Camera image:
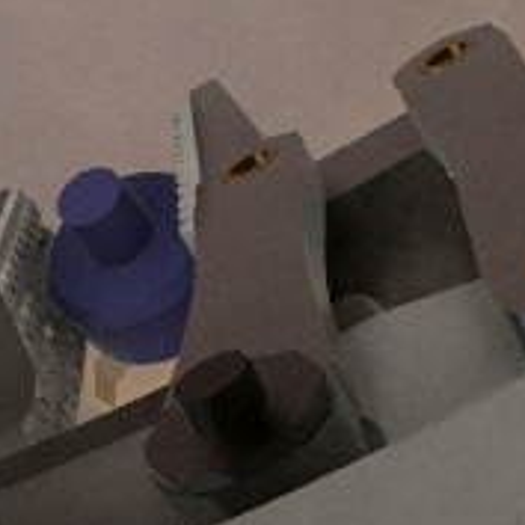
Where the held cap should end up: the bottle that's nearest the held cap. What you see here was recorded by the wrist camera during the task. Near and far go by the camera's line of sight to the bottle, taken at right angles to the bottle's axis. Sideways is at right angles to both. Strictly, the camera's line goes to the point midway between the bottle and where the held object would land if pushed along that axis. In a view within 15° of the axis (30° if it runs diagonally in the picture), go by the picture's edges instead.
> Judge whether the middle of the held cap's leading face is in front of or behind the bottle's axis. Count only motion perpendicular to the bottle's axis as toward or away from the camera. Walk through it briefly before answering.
Lower end at (160, 285), bottle at (144, 363)
Gap along the axis ≈ 8.5 mm
Pushed straight on, it lands at (185, 319)
Its miss has a component of 9.9 px away from the viewer
Scale that way ≈ 5.04 px/mm
Offset = 9.9 / 5.04 = 2.0 mm
=> behind

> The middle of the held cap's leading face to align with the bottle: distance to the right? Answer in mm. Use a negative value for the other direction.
-8.4

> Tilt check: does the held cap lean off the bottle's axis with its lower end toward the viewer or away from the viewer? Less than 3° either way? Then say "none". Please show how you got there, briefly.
Lower end at (160, 285)
20 mm back along its center line: (95, 205)
If it were straight, that would be at (94, 195)
The difference has a component of 7.7 px toward the viewer
At about 4.93 px/mm, that's 7.7 / 4.93 = 1.6 mm
Its tail end leans asin(1.6 / 20) = 5° that way, so its lower end points away from the viewer
=> away
